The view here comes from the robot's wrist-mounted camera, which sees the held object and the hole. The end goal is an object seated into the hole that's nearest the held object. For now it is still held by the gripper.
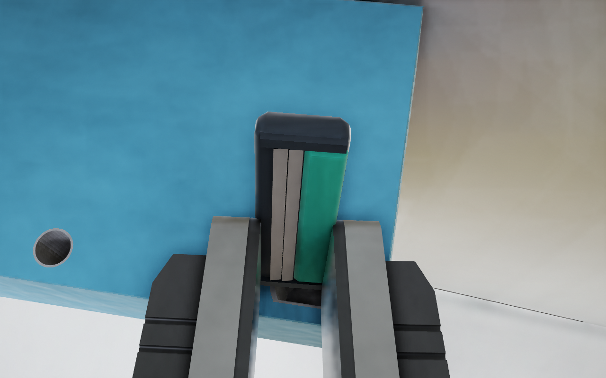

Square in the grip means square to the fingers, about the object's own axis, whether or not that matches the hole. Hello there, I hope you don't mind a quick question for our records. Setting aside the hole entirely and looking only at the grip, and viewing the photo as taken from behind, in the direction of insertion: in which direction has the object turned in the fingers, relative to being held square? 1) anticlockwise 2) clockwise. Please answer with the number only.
2
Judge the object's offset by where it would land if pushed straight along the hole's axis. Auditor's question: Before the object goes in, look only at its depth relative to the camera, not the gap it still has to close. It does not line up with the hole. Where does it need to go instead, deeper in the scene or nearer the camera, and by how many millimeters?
Nearer the camera, 1.6 mm
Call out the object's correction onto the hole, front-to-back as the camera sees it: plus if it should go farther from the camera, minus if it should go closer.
-1.6 mm
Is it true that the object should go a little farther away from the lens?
No
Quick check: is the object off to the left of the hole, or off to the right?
It's off to the left.
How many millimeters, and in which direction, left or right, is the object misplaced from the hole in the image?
2.9 mm, left
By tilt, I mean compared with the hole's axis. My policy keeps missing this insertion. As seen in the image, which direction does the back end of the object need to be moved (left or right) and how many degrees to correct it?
Left, 11 degrees
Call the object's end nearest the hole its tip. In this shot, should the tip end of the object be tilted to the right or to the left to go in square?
It should be tilted to the right.
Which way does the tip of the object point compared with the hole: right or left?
Left
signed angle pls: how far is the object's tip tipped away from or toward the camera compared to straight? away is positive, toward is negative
-8°
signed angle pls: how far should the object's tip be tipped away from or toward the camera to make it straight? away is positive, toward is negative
+8°
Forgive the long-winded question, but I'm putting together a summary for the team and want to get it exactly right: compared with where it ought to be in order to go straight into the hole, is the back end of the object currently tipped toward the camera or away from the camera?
Away
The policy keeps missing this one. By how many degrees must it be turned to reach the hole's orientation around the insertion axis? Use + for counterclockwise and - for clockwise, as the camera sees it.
-7°
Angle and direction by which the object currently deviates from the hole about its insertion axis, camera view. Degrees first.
7° counterclockwise
